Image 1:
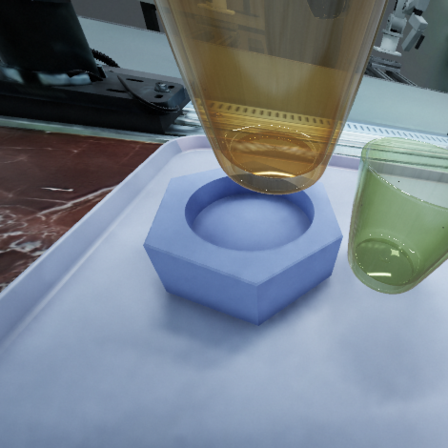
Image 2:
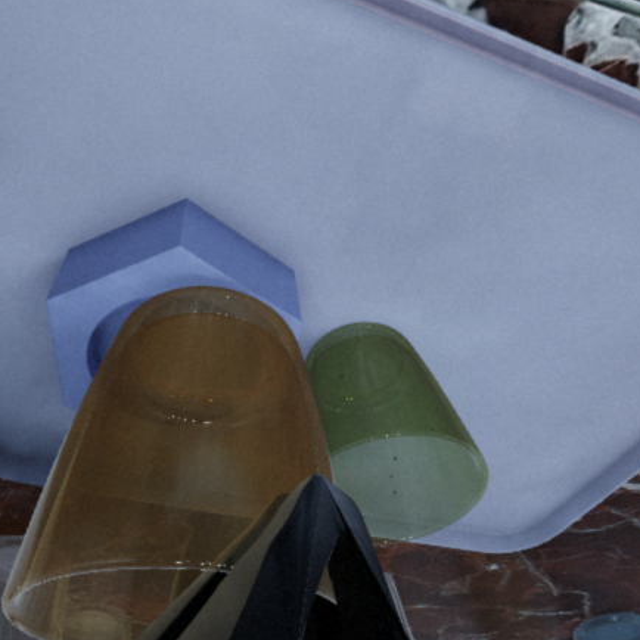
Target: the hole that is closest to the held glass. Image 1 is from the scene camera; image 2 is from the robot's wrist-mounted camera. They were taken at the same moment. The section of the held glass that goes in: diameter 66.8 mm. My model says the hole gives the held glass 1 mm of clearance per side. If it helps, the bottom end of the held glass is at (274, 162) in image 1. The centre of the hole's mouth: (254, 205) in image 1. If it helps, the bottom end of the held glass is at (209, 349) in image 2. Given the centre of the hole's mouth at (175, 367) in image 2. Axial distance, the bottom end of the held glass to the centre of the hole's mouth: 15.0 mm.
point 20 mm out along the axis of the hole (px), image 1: (253, 175)
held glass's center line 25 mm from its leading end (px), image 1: (275, 123)
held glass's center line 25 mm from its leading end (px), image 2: (204, 405)
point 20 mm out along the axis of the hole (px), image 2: (171, 403)
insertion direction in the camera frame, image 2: [-0.04, -0.68, 0.73]
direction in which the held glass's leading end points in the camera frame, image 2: [0.01, -0.77, 0.64]
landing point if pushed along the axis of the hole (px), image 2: (211, 323)
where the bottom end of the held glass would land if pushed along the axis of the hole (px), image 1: (274, 183)
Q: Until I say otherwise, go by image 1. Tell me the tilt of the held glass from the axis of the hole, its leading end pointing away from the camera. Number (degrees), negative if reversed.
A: 8
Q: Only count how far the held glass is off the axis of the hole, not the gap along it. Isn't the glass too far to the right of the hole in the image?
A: Yes
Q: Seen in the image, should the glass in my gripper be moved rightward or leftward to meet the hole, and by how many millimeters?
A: Leftward, 12 mm
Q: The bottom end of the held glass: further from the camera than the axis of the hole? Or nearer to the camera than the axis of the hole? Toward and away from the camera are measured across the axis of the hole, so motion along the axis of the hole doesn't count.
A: further
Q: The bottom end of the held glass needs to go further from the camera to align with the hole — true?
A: no
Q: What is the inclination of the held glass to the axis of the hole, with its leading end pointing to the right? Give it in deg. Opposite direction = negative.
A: 1
